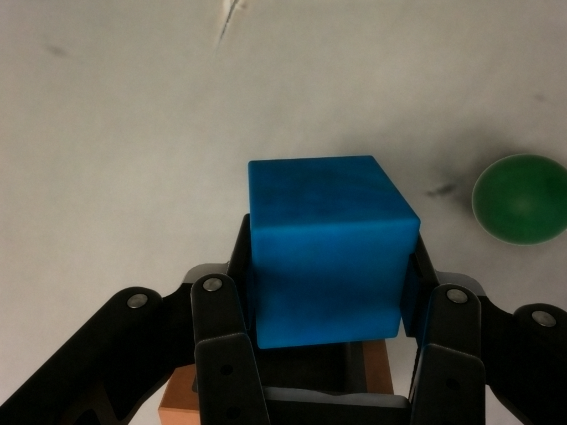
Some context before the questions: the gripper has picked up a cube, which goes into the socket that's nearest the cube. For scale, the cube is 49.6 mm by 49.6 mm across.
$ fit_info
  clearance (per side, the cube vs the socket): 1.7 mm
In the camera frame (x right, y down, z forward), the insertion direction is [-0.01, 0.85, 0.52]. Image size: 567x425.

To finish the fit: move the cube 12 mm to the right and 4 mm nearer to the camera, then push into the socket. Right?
No. That move goes the wrong way. Roll the cube 10° clockwise, as seen from its tail end. Shift the cube 12 mm to the left and 4 mm nearer to the camera. Then push it straight in.
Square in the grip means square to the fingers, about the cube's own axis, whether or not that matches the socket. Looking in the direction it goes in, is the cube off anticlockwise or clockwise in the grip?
anticlockwise
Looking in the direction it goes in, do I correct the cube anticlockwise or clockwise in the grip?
clockwise
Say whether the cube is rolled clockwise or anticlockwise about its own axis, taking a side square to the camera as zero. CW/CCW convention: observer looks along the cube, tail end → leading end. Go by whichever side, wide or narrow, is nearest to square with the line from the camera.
anticlockwise
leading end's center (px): (317, 295)
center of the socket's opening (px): (285, 329)
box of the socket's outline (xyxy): [207, 283, 353, 393]
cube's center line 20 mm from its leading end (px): (319, 256)
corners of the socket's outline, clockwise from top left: (235, 283), (346, 290), (353, 393), (207, 381)
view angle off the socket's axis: 42°
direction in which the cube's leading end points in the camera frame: [0.01, 0.86, 0.51]
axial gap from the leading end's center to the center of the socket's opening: 17 mm
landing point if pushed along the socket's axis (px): (315, 324)
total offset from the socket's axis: 13 mm
